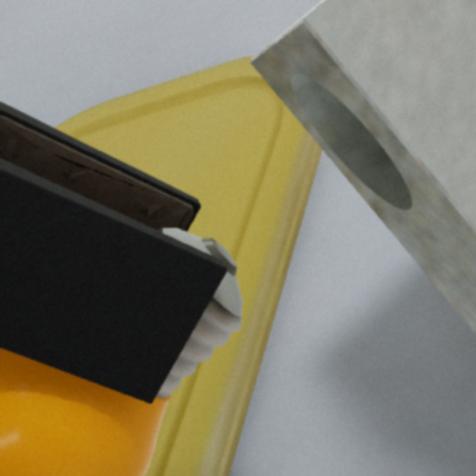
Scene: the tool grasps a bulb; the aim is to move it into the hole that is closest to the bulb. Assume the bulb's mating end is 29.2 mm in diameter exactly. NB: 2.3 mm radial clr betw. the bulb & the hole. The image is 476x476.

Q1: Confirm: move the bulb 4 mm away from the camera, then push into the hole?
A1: Not yet. Tilt the bulb's back end 13° toward the camera, pivoting on its leading end. Then make that move, and slide it straight in.
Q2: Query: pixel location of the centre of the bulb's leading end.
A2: (226, 250)
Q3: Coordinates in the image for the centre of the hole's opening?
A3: (350, 142)
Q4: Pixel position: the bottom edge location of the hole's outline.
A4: (409, 209)
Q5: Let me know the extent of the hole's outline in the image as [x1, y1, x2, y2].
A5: [291, 73, 411, 210]
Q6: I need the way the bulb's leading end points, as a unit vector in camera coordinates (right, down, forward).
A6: [0.74, -0.67, 0.05]
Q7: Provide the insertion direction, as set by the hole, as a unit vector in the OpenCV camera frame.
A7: [0.73, -0.63, 0.26]
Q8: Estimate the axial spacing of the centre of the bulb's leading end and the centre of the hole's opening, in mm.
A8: 31 mm
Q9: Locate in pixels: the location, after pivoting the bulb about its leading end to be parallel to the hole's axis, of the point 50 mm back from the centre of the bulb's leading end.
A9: (1, 447)
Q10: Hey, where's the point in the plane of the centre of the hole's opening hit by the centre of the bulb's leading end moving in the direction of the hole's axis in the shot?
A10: (353, 139)
